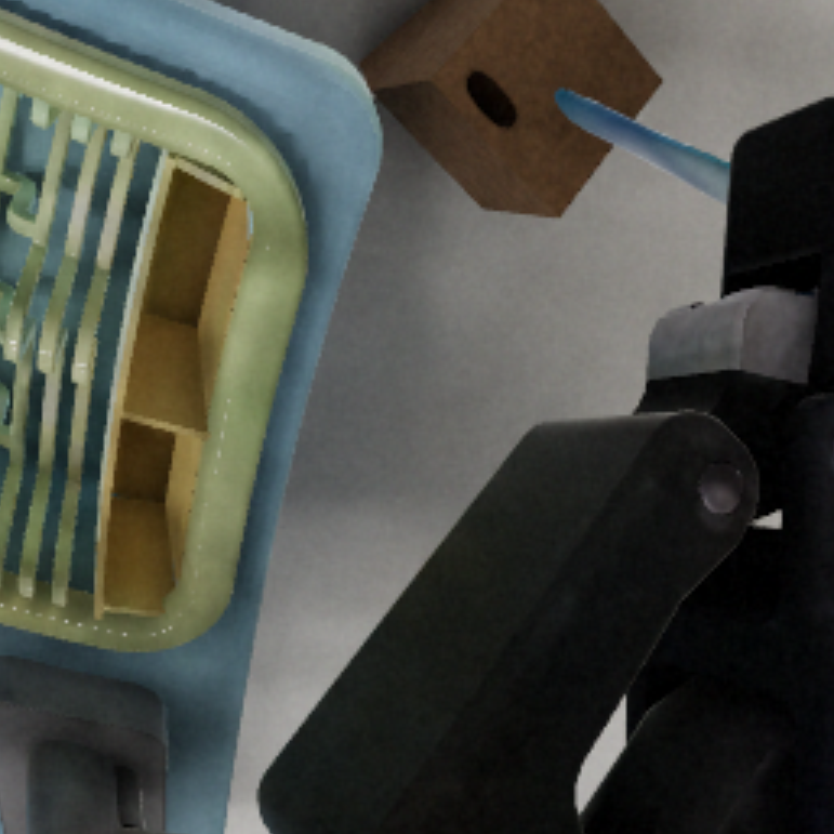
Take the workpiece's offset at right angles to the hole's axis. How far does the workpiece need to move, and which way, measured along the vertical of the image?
2 mm toward the top
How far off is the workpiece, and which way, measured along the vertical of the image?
2 mm toward the bottom
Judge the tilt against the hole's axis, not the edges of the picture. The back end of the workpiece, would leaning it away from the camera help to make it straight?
Yes
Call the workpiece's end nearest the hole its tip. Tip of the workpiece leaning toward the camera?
No
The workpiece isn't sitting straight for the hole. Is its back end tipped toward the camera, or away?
Toward
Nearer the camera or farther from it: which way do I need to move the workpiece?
Nearer the camera.
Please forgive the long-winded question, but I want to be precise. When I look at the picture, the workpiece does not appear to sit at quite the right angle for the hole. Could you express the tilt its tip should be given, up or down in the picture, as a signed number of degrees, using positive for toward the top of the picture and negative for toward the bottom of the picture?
-14°
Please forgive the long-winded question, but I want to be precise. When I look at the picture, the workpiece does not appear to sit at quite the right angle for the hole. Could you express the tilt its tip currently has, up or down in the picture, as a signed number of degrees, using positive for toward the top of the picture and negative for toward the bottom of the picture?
+14°
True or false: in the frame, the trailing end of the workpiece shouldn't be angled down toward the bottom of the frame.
True
